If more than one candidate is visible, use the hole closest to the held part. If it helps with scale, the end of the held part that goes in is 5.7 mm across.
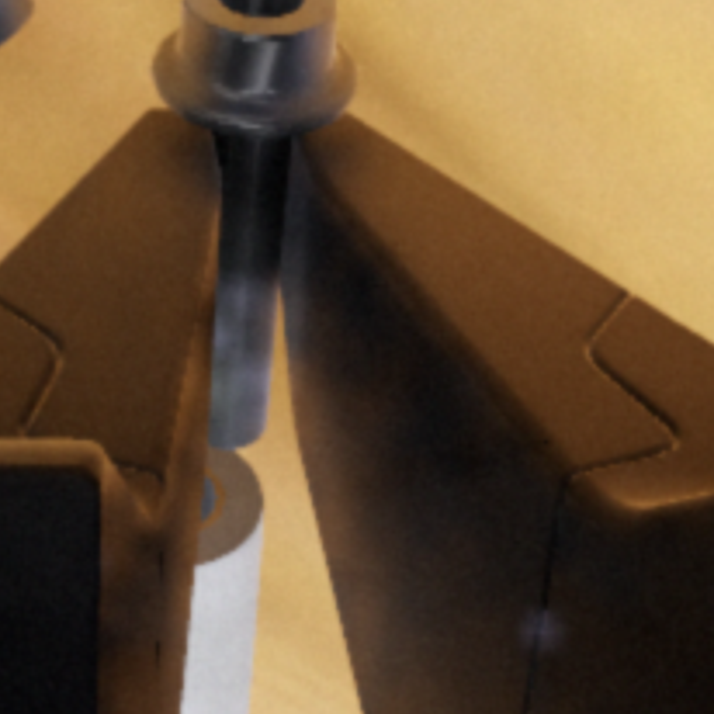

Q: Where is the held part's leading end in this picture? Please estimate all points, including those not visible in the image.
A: (227, 424)
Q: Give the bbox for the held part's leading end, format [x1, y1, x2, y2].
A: [187, 396, 266, 453]
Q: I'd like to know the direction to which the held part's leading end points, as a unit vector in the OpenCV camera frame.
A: [-0.03, 0.84, 0.54]
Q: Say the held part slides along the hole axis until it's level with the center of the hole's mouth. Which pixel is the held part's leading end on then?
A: (221, 519)
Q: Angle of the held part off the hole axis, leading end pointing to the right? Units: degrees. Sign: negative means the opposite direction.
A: -1
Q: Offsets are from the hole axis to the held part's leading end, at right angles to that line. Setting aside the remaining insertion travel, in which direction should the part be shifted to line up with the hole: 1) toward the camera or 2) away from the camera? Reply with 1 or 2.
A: 2
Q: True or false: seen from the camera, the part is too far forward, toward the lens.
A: True
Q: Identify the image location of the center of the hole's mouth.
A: (172, 496)
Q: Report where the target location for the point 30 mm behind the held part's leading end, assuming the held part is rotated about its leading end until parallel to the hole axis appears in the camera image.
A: (247, 80)
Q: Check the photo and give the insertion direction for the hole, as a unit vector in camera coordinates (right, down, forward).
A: [-0.02, 0.84, 0.54]
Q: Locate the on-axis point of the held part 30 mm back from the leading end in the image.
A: (253, 82)
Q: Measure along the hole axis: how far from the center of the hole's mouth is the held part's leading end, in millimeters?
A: 10.1 mm
